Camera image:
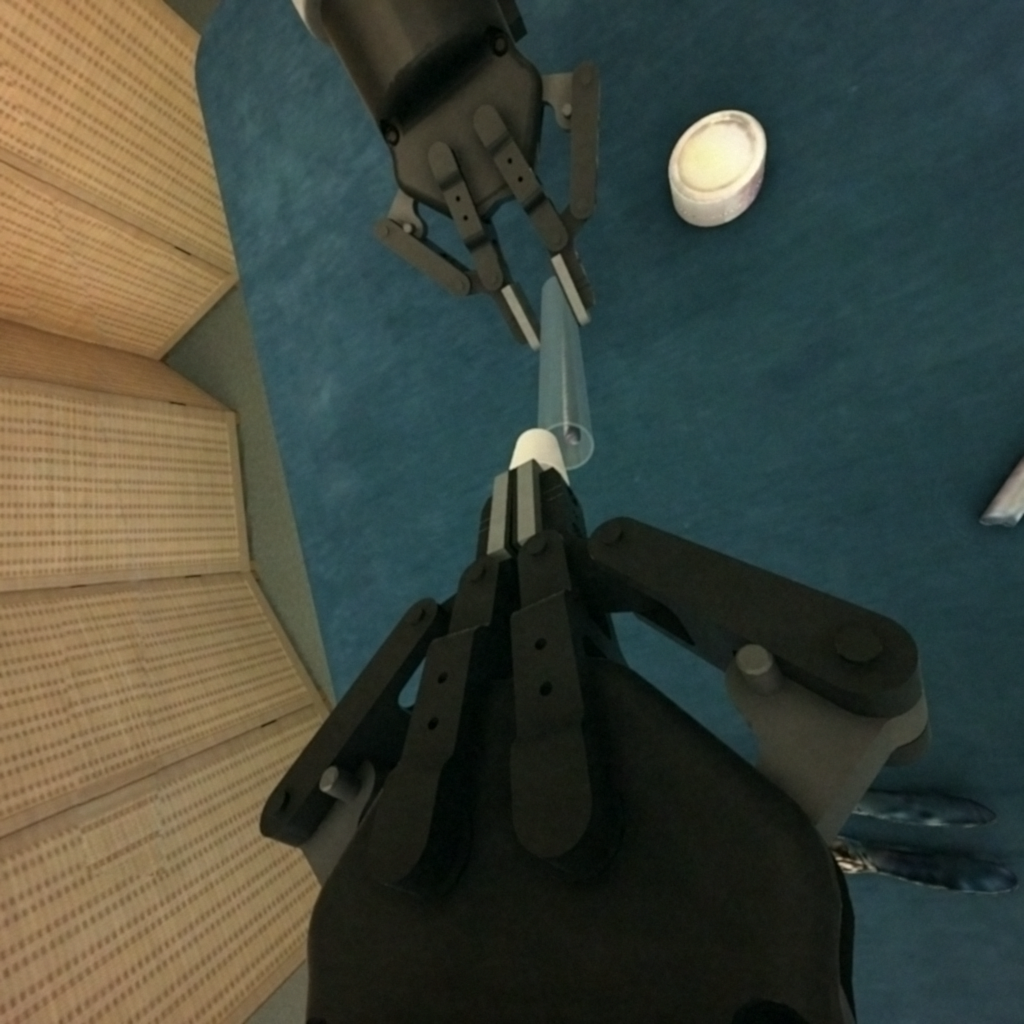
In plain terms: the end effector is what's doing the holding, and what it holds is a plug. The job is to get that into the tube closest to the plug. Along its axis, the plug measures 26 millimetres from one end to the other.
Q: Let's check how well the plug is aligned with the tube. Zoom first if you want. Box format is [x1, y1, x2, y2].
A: [460, 370, 620, 530]
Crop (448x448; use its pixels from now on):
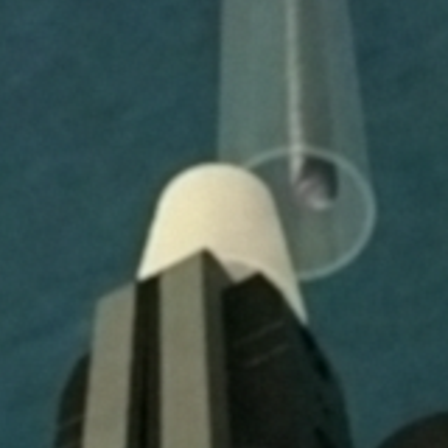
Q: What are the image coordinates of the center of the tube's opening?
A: (295,217)
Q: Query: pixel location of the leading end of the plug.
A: (216,212)
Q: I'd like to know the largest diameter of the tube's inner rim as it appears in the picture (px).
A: 140
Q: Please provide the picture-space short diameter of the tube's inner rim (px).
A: 119
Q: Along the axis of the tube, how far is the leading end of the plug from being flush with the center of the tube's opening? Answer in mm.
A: 1.7 mm
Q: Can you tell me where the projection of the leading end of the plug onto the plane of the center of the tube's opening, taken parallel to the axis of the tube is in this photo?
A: (216,205)
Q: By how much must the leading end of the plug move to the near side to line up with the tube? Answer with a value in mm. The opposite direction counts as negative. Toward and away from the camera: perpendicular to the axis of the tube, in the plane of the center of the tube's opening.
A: -2.1
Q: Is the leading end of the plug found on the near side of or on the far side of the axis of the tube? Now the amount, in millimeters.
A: 2.1 mm to the near side
